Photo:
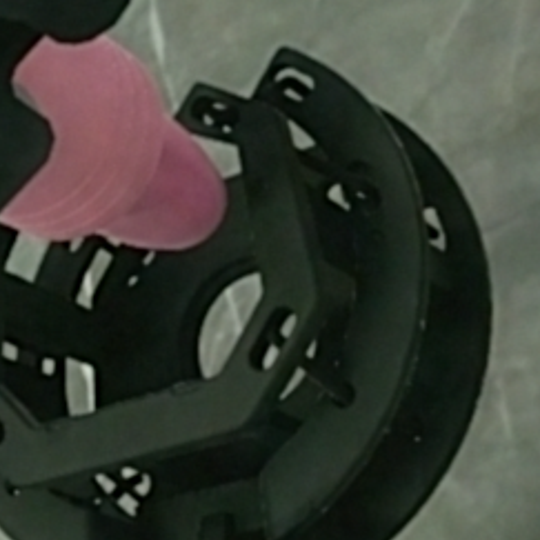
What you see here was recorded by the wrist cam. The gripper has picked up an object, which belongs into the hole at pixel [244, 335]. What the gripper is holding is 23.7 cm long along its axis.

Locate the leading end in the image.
[185, 204]

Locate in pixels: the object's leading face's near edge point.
[223, 224]

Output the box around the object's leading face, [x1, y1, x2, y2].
[142, 157, 229, 250]

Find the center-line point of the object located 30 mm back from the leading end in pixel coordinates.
[94, 151]

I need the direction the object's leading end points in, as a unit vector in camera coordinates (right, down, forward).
[0.57, 0.36, 0.74]

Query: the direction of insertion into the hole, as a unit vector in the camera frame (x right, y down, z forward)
[0.63, 0.42, 0.65]

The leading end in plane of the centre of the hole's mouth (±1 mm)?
no

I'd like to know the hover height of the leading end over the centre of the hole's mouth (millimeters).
49 mm

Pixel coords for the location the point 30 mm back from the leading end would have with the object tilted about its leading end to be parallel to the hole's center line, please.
[80, 139]

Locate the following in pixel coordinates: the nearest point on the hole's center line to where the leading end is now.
[96, 256]

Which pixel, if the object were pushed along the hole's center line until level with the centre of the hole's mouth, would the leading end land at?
[327, 291]

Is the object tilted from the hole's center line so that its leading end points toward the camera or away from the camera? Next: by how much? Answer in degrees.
away, 7.2°

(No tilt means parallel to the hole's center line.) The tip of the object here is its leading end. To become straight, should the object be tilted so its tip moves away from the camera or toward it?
It should be tilted so its tip moves toward the camera.

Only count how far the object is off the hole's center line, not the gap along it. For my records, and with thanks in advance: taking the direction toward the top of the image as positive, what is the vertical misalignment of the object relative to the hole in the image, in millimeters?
+16 mm

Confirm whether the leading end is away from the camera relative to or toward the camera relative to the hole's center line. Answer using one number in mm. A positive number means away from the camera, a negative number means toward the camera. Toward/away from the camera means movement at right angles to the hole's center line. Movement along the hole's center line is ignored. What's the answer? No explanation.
-12

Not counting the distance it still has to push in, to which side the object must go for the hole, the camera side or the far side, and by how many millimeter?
To the far side, 12 mm.

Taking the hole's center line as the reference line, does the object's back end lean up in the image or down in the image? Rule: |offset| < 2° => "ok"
ok

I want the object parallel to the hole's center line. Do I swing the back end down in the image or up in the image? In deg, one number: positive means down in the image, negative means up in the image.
-1.2
